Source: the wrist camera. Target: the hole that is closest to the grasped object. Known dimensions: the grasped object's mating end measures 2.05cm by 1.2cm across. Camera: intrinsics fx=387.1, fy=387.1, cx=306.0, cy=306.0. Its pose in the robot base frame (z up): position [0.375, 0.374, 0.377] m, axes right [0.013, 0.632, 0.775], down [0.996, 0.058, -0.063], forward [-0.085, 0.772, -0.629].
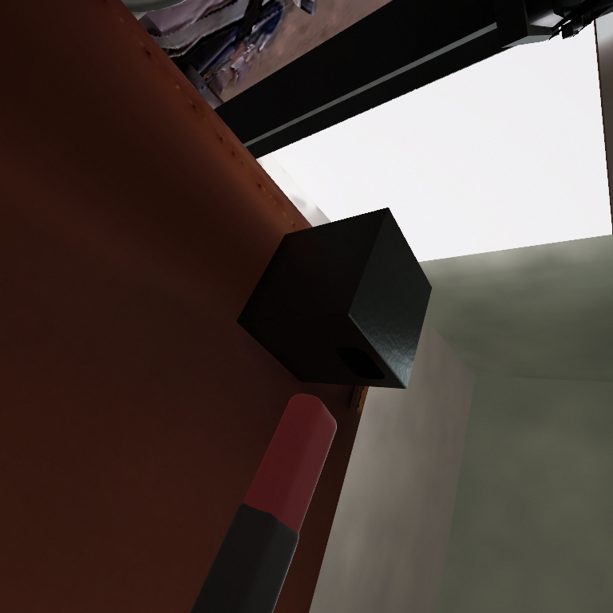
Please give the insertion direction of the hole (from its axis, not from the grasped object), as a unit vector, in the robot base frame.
[-0.82, 0.58, 0.00]
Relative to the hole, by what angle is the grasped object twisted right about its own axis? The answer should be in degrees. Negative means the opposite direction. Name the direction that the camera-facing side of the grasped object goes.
9
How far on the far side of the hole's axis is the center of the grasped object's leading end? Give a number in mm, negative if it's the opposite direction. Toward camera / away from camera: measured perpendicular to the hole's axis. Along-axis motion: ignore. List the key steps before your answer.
Leading end at (317, 404), hole at (360, 363)
Gap along the axis ≈ 21.8 mm
Pushed straight in, it lands at (337, 350)
Its miss has a component of 5.2 px closer to the camera
Scale that way ≈ 1.22 px/mm
Offset = 5.2 / 1.22 = 4.3 mm
Answer: -4.3
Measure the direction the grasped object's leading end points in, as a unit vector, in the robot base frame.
[-0.80, 0.60, 0.00]
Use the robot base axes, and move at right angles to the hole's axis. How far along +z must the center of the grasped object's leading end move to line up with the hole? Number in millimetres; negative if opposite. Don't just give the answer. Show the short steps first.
Move right ≈ 9.3 mm, along [0.35, 0.50, 0.79]
Move farther from the camera ≈ 4.3 mm, along [0.46, 0.65, -0.61]
z: 9.3 × 0.79 + 4.3 × -0.61 = 4.7 mm
Answer: 4.7
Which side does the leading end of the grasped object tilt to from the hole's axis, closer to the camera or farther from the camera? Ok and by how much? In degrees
1° farther
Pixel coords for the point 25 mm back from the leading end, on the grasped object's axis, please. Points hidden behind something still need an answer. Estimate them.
(287, 479)
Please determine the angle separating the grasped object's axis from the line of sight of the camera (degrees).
70
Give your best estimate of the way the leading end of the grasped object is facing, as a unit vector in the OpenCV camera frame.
[0.37, -0.76, 0.53]
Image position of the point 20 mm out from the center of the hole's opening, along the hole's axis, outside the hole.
(343, 414)
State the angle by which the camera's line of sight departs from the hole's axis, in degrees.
64
